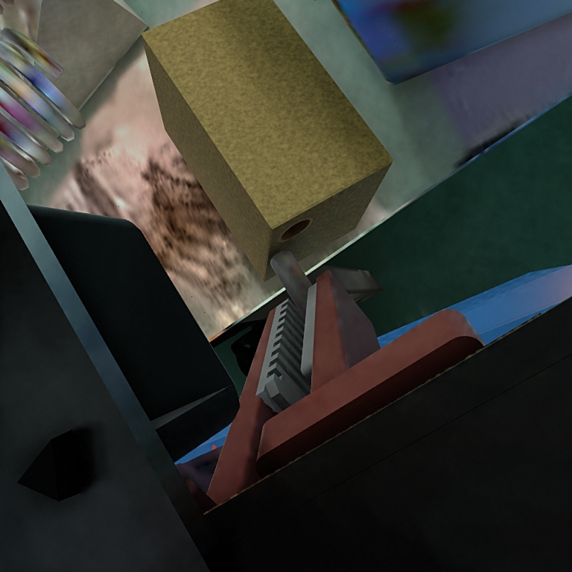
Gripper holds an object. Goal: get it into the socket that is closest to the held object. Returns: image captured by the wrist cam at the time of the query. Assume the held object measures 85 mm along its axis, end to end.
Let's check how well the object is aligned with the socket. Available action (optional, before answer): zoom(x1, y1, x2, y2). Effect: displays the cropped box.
zoom(220, 190, 360, 330)
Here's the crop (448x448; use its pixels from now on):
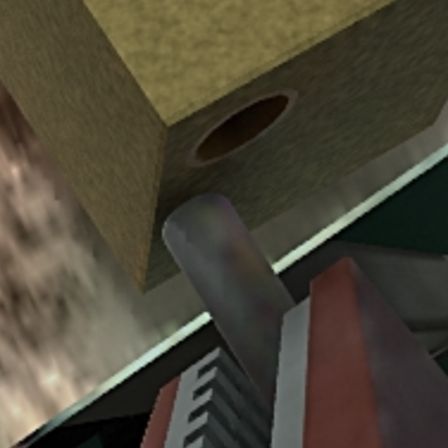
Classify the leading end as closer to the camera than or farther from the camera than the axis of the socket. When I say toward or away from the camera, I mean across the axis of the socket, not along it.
farther
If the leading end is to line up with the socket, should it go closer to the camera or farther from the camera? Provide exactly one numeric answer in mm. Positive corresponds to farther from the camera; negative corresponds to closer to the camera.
-7.1
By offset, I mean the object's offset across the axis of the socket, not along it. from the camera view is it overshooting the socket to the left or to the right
to the left
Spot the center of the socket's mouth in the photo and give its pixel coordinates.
(242, 128)
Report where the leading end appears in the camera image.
(185, 205)
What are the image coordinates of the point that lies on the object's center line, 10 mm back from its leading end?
(251, 302)
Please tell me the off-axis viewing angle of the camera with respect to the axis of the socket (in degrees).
74
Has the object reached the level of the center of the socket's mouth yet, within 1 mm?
yes
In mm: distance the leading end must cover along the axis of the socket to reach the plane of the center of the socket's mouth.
0.7 mm
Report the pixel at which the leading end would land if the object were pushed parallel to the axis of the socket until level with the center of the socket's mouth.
(180, 198)
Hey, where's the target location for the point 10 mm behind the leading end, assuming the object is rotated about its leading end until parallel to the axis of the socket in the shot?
(250, 303)
